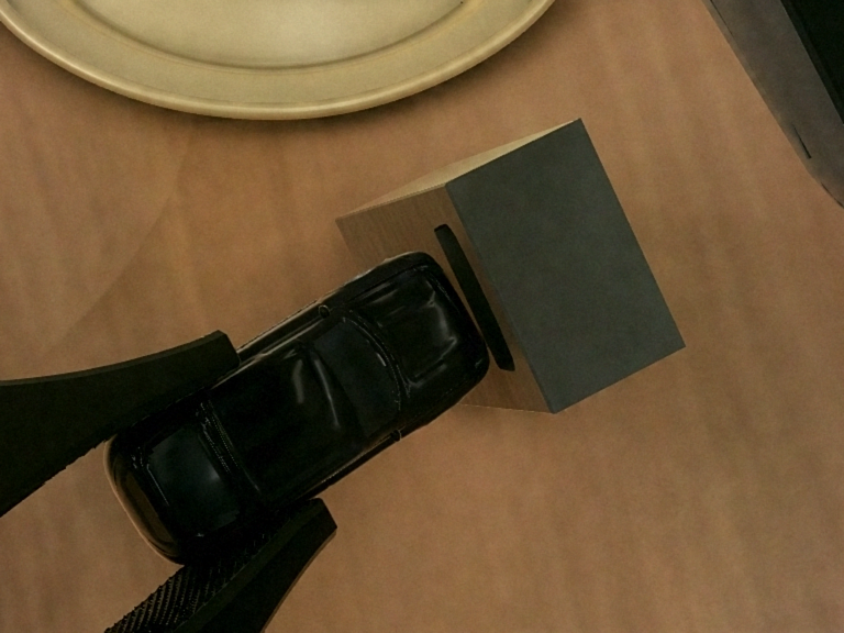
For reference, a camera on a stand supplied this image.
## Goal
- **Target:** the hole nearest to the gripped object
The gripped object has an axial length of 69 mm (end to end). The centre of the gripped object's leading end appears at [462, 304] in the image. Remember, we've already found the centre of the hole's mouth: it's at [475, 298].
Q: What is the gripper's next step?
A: Swing the gripped object's back end 5 degrees toward the top of the picture and 4 degrees further from the camera, pivoting on its leading end. Then push it straight in.
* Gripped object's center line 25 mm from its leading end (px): [344, 378]
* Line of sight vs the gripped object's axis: 73 degrees
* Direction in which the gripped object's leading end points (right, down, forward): [0.81, -0.51, 0.28]
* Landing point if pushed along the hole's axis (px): [475, 297]
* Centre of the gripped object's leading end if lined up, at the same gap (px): [461, 305]
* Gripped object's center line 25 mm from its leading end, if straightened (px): [335, 367]
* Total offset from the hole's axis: 0.4 mm
